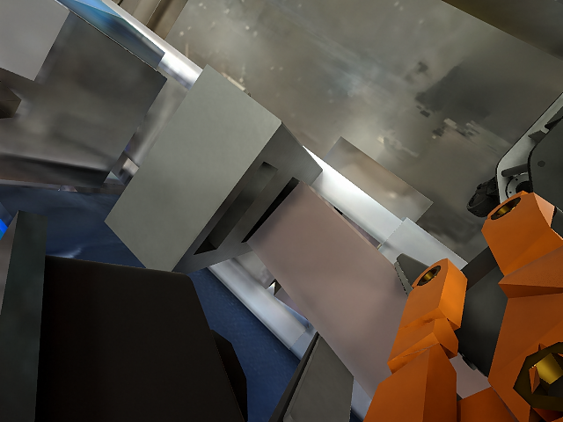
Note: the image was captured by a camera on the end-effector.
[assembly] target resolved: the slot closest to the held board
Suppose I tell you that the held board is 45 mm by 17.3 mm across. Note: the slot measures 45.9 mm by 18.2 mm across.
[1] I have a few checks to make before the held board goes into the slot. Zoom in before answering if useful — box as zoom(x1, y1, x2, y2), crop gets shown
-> zoom(180, 142, 460, 422)
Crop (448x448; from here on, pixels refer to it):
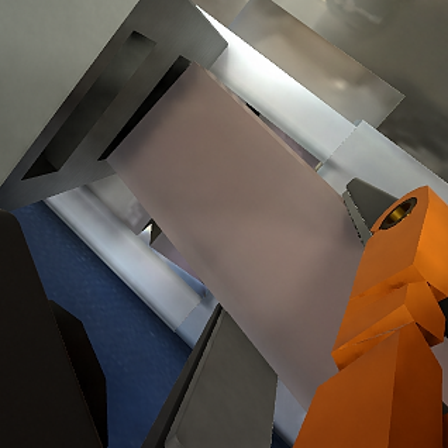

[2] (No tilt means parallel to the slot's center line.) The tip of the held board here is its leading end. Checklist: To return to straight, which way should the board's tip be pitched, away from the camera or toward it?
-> The tip should be pitched 11° toward the camera.

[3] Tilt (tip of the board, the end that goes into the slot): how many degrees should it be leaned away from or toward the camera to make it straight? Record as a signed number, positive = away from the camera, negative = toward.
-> -11°

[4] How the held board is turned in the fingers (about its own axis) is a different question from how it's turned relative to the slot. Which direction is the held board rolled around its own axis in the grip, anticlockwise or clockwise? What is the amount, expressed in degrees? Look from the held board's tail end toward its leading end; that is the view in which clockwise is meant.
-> 0°

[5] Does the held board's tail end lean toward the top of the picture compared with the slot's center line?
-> No

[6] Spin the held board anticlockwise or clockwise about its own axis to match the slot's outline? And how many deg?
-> 1° clockwise

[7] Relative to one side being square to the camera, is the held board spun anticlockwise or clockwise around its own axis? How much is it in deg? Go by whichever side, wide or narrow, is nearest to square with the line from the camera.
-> 14° anticlockwise

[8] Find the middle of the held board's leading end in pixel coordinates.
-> [159, 115]

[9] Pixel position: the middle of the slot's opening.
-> [145, 110]

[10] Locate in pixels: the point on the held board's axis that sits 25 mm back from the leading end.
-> [207, 167]

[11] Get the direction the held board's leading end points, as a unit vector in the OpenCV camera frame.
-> [-0.62, -0.67, 0.40]

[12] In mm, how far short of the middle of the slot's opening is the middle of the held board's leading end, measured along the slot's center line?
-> 5.0 mm

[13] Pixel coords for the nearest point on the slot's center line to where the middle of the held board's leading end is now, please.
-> [155, 119]

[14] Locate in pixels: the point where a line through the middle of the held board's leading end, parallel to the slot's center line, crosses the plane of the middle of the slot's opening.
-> [149, 105]
